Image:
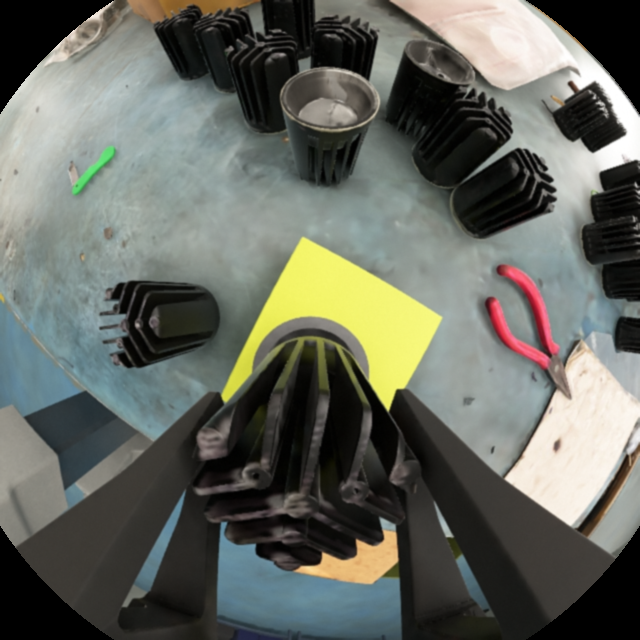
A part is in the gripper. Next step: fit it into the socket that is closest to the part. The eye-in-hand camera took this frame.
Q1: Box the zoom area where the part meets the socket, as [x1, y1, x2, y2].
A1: [130, 290, 450, 610]
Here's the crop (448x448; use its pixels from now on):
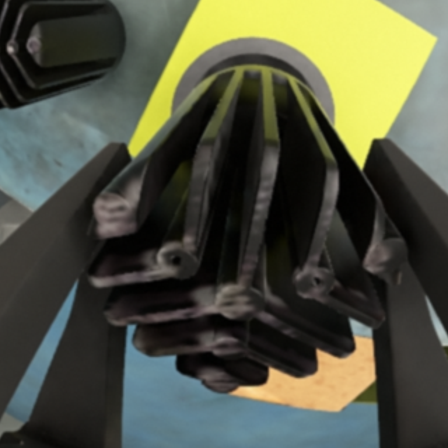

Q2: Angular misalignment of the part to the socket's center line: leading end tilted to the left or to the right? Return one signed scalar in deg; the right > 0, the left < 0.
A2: 0

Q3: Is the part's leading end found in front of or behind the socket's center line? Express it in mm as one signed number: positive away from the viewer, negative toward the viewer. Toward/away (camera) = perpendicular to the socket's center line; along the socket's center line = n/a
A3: 1

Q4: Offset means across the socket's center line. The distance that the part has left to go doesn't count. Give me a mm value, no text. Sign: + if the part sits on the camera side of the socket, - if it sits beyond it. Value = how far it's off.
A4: -1

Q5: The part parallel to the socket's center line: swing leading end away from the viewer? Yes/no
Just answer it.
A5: no

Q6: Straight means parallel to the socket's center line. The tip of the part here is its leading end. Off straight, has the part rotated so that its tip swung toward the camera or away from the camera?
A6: Away from the camera
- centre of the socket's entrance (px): (252, 120)
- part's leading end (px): (251, 142)
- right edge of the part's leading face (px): (328, 144)
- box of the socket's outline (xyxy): [186, 53, 319, 180]
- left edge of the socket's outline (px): (186, 116)
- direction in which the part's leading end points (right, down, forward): [-0.02, -0.02, 1.00]
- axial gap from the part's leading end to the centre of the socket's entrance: 22 mm
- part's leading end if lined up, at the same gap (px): (252, 139)
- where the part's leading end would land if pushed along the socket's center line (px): (252, 122)
